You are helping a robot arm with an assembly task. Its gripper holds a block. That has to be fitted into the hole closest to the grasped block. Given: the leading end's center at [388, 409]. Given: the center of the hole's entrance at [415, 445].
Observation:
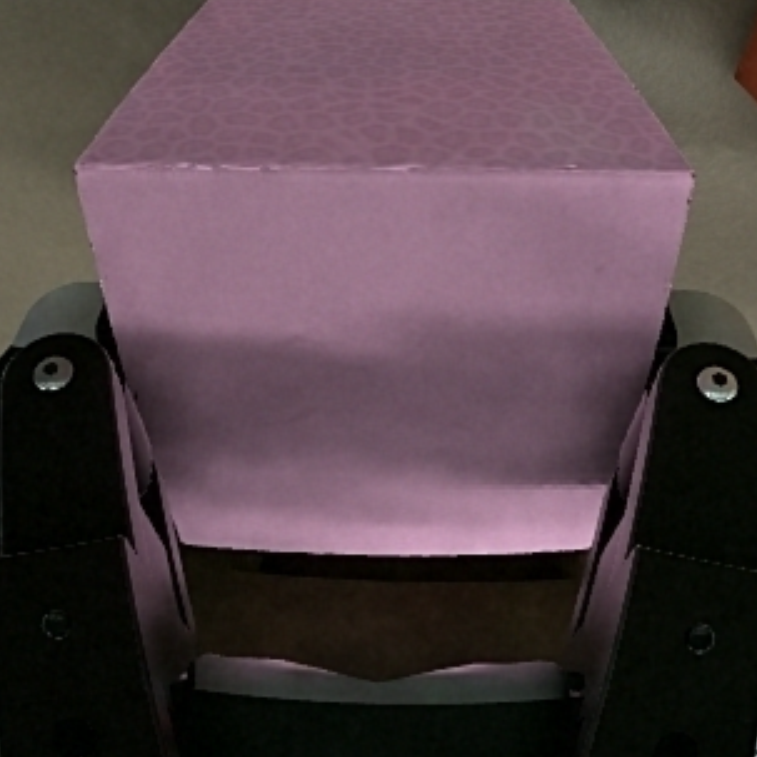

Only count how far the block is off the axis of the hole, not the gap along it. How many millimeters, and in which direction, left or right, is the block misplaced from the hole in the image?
5 mm, left
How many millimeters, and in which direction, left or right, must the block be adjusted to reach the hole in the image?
5 mm, right
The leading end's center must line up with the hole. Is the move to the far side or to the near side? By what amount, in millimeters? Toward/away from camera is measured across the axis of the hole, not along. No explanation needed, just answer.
6 mm to the far side
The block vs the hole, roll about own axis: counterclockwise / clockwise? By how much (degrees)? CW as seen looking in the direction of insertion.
2° counterclockwise
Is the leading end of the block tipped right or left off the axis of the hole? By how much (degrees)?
1° left
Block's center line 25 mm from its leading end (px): [389, 298]
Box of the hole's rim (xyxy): [229, 336, 593, 578]
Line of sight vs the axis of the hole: 40°
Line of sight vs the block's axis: 41°
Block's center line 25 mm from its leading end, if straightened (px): [387, 295]
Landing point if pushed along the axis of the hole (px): [389, 470]
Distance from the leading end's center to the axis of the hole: 8 mm
